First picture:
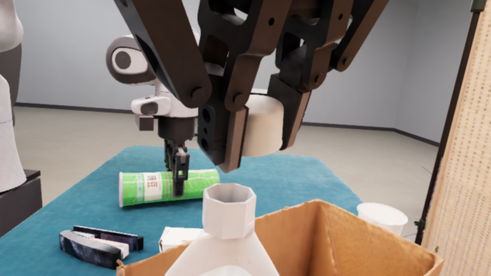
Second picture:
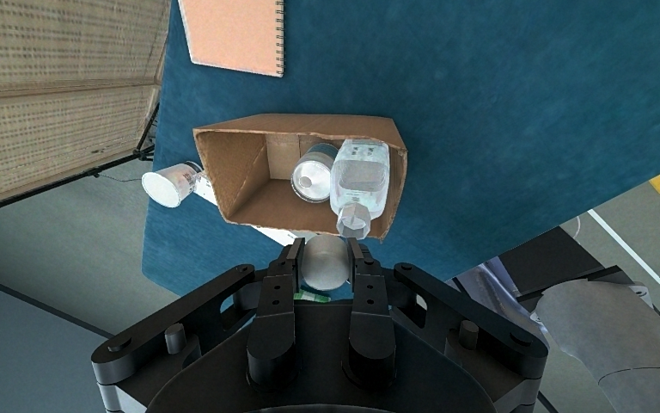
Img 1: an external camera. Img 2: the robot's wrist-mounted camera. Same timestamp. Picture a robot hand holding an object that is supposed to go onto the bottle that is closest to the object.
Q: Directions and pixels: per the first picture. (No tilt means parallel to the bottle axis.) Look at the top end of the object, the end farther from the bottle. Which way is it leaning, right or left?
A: Left
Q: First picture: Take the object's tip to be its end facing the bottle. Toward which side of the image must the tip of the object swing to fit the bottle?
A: Left
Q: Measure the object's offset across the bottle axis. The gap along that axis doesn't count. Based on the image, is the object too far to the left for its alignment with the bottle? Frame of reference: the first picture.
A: No
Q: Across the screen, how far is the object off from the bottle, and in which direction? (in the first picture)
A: 9.0 mm to the right
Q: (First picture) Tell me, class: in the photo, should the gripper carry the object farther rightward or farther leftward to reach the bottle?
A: It should carry it farther leftward.
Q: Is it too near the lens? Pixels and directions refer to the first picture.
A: No
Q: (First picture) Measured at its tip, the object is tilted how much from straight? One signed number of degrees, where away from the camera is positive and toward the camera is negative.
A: +14°
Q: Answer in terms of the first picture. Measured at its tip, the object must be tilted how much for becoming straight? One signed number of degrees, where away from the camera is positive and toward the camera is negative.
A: -14°
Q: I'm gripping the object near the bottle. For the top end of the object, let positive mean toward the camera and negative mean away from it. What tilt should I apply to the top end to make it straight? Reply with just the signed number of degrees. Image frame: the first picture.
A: -14
